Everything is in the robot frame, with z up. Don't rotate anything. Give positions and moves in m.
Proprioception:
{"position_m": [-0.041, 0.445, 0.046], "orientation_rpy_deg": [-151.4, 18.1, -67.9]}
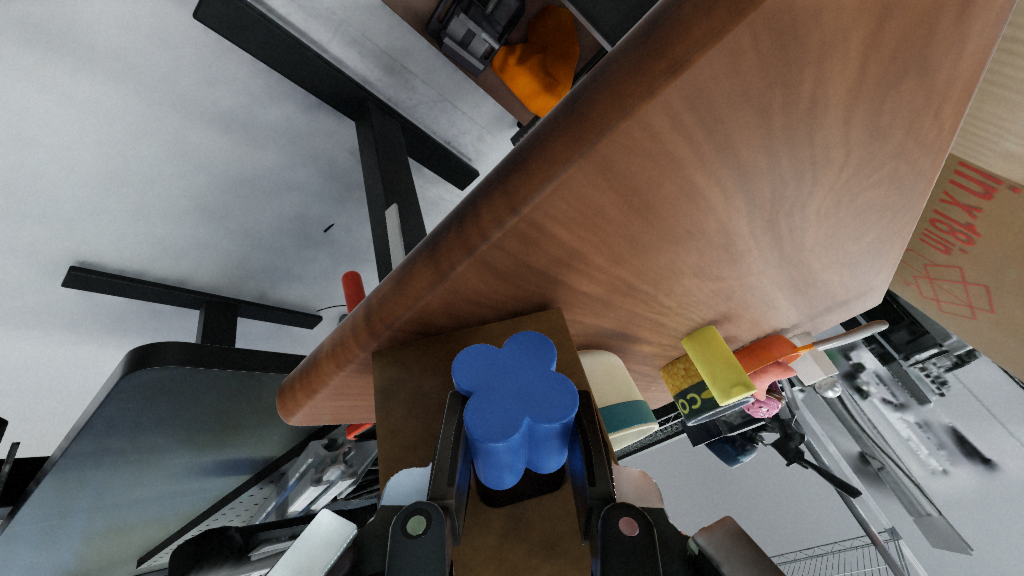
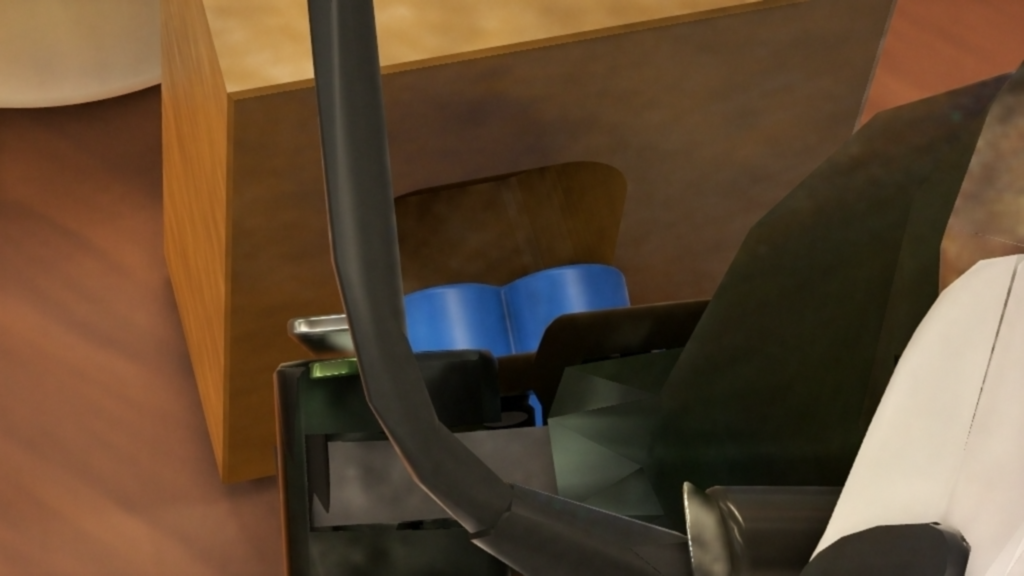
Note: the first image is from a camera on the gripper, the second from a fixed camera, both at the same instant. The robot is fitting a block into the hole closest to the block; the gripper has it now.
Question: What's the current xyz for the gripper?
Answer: [-0.041, 0.445, 0.046]
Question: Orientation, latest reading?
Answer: [-151.4, 18.1, -67.9]
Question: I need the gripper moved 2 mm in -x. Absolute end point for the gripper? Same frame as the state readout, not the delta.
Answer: [-0.043, 0.445, 0.046]
